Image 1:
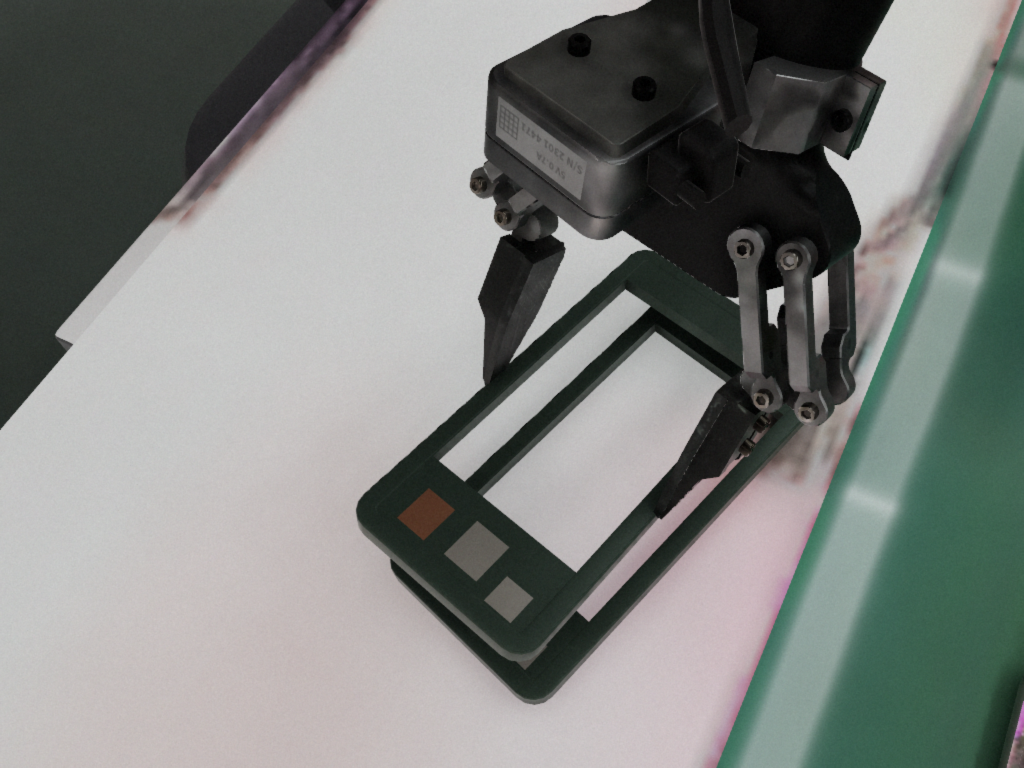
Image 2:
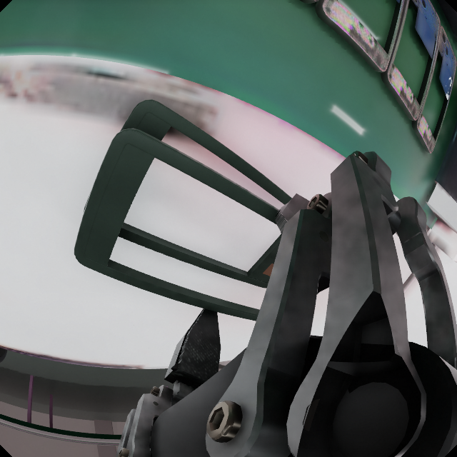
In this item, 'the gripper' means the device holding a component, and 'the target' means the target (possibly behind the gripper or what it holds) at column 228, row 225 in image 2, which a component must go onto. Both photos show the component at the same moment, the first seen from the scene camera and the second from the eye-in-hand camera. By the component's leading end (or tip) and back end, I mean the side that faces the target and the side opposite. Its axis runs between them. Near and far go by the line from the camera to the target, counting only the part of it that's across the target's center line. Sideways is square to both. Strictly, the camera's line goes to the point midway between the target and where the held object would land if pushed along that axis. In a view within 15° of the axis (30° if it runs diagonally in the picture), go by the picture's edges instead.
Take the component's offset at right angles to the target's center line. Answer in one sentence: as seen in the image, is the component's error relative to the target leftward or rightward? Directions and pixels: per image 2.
Its error is leftward.
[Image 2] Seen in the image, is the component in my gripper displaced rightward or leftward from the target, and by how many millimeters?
Leftward, 8 mm
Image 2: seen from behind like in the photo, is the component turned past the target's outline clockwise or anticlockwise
anticlockwise
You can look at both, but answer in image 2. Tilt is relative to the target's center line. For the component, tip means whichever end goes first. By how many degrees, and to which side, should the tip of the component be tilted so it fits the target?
2° to the left
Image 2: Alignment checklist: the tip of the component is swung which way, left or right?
right
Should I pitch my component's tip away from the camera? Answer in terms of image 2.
No.
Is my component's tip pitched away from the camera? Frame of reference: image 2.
Yes.
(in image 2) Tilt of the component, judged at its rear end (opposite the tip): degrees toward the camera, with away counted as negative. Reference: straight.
8°
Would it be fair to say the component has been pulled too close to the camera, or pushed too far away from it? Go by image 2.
pushed
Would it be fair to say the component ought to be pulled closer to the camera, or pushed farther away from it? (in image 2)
pulled
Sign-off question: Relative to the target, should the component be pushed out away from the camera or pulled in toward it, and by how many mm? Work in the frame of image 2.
In toward the camera, 6 mm
